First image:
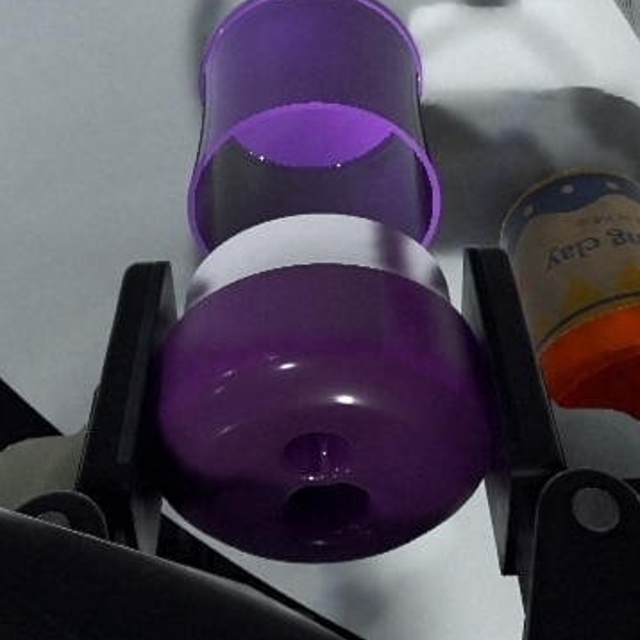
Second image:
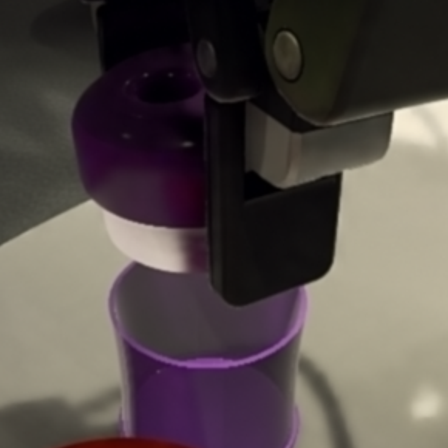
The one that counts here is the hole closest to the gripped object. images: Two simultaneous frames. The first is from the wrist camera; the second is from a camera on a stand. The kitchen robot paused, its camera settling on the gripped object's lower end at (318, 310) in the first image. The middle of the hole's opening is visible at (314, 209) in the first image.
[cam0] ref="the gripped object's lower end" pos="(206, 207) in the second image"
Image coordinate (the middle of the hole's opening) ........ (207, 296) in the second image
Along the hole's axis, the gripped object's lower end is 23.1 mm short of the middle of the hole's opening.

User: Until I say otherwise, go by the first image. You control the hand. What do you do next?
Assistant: Swing the gripped object's tail end 5° toward the viewer, pivoting on its leading end. Then guide it straight in.
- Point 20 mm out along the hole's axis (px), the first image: (316, 293)
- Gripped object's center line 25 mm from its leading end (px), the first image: (322, 465)
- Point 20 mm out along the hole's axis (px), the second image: (207, 219)
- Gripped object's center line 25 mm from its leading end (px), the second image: (196, 92)
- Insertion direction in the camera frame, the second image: [-0.05, 0.80, 0.60]
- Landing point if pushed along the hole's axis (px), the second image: (206, 297)
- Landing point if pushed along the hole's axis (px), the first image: (315, 211)
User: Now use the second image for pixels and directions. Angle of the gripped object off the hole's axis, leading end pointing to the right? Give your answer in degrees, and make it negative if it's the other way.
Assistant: 4
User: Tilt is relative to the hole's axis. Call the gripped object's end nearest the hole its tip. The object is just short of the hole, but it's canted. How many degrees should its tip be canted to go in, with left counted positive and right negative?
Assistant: +4°
